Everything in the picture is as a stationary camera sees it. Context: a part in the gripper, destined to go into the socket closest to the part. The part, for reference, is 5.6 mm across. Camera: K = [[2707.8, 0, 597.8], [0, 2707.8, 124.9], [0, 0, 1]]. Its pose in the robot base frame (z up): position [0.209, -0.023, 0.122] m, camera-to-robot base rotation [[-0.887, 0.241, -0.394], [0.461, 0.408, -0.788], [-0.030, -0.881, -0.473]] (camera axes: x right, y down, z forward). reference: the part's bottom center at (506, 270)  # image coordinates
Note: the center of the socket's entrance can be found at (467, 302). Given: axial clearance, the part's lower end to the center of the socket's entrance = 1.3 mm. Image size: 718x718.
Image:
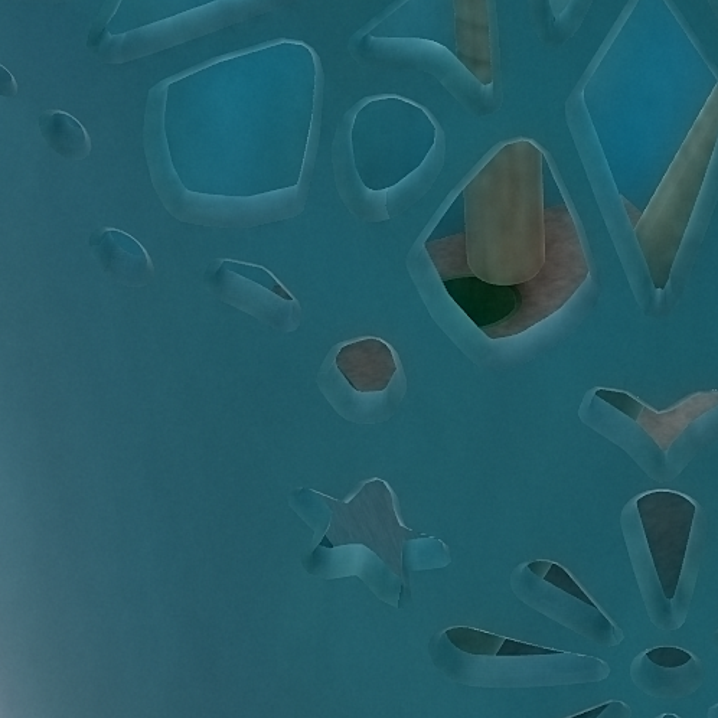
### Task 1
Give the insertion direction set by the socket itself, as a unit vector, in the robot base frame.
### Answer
[0.00, 0.00, -1.00]
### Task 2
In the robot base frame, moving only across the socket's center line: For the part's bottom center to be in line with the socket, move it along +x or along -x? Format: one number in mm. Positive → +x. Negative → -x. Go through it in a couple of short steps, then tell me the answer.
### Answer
Move right ≈ -2.9 mm, along [-0.92, 0.40, 0.00]
Move to the far side ≈ -1.9 mm, along [-0.40, -0.92, 0.00]
x: -2.9 × -0.92 + -1.9 × -0.4 = 3.4 mm
So: 3.4
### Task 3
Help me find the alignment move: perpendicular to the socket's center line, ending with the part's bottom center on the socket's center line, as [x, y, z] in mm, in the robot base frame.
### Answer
[3.4, 0.5, 0.0]
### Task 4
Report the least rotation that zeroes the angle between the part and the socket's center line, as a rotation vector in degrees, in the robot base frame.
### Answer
[1, 0, 0]
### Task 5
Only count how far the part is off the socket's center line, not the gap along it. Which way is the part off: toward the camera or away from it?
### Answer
Away from the camera, 1.9 mm.
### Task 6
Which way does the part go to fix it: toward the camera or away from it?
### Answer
Toward the camera, 1.9 mm.
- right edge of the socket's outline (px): (516, 299)
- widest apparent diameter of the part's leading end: 78 px
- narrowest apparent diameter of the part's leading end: 41 px
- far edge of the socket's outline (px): (466, 276)
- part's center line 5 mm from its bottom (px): (504, 211)
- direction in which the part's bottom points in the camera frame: [0.02, 0.87, 0.48]
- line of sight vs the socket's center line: 58°
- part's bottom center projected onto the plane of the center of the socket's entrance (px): (507, 286)
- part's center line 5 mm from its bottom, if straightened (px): (503, 210)
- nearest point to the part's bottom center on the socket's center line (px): (466, 286)
